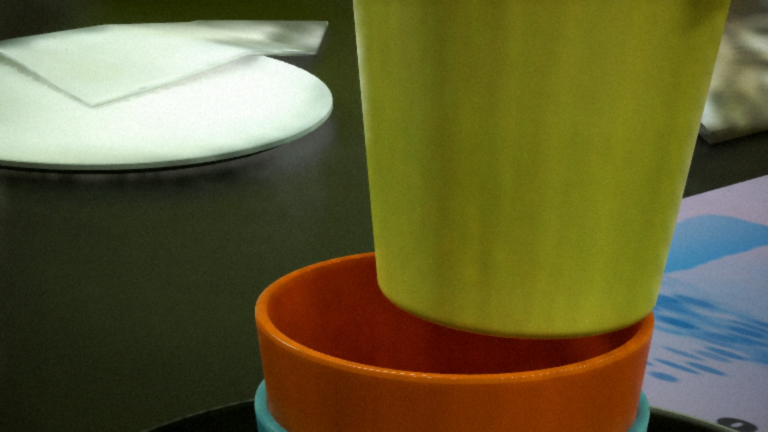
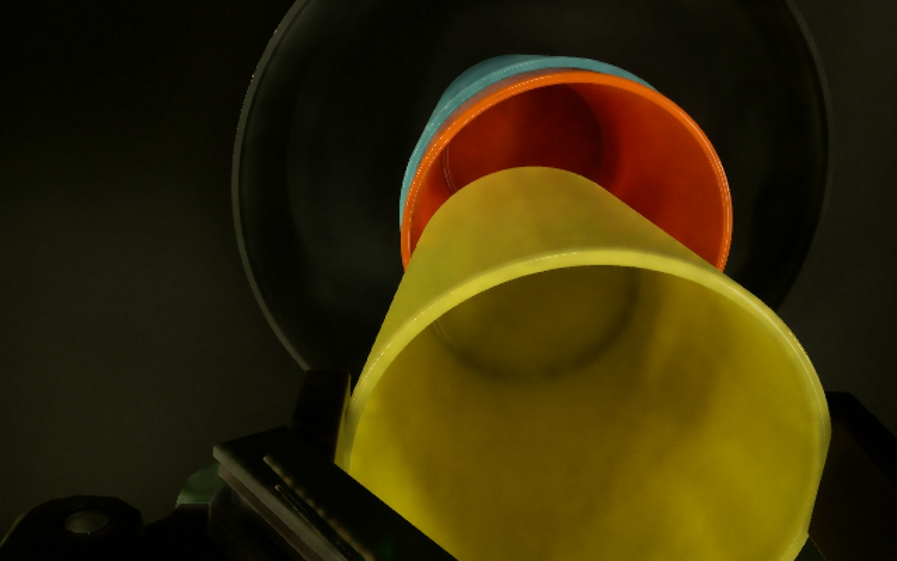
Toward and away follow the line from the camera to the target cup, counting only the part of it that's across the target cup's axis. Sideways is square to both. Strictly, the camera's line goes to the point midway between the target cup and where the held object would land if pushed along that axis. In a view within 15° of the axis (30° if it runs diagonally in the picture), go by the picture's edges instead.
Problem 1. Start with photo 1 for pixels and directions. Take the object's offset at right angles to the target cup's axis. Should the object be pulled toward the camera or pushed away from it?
pulled
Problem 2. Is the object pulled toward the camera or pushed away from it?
pushed
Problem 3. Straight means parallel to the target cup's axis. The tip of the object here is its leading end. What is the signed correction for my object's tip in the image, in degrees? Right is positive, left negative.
2.5°
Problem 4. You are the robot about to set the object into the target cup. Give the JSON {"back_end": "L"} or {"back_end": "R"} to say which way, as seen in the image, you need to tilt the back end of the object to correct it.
{"back_end": "L"}
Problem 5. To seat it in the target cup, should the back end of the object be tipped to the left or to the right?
left
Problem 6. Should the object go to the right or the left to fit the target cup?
It should go to the left.
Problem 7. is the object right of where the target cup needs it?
yes
